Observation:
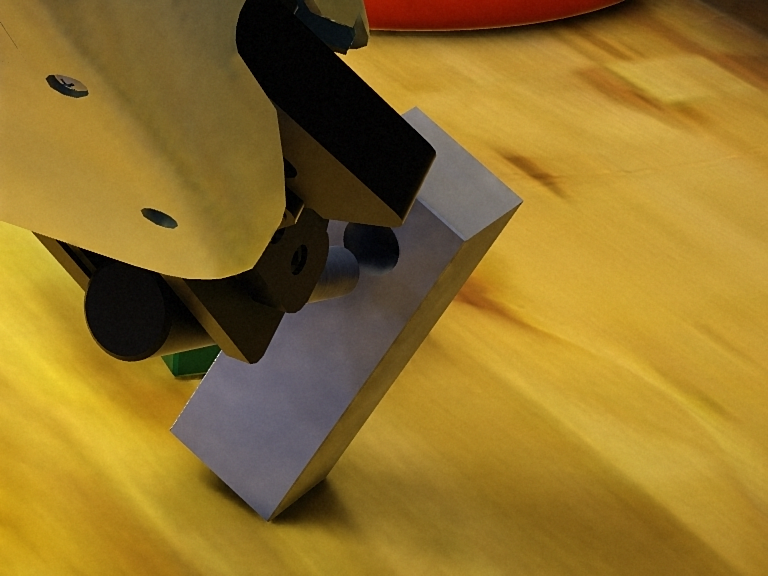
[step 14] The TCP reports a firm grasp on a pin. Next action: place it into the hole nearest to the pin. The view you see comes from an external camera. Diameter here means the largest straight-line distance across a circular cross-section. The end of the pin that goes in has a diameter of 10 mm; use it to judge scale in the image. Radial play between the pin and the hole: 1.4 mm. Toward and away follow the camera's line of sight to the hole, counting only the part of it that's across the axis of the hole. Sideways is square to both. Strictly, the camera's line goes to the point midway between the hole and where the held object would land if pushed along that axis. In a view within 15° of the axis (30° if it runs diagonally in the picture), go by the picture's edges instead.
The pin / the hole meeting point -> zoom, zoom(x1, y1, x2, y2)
zoom(290, 180, 430, 320)
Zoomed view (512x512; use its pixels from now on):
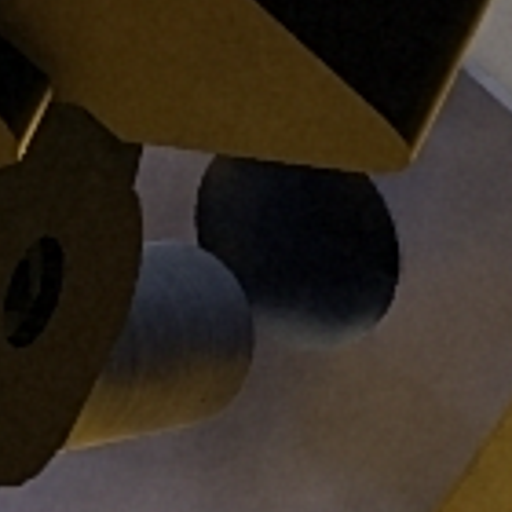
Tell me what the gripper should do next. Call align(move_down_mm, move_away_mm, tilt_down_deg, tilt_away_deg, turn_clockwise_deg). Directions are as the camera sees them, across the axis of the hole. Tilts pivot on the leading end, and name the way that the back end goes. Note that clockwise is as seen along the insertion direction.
align(-0.8, -3.6, 11, 11, 0)
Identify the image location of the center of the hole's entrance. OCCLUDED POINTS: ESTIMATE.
(296, 239)
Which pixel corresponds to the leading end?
(185, 331)
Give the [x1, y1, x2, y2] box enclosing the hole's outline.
[195, 127, 399, 350]
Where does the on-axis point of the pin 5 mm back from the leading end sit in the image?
(140, 339)
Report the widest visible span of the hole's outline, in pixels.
236 px
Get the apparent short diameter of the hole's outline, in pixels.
188 px
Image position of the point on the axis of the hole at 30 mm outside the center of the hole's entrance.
(1, 434)
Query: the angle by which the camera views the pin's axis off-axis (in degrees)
29°
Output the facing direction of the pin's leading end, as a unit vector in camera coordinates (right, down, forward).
[0.46, -0.09, 0.88]
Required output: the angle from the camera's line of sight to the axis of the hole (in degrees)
37°
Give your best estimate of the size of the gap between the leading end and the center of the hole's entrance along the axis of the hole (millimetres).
8.0 mm
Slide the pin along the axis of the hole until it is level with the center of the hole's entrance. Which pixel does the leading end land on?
(261, 281)
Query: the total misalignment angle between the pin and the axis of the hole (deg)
16°
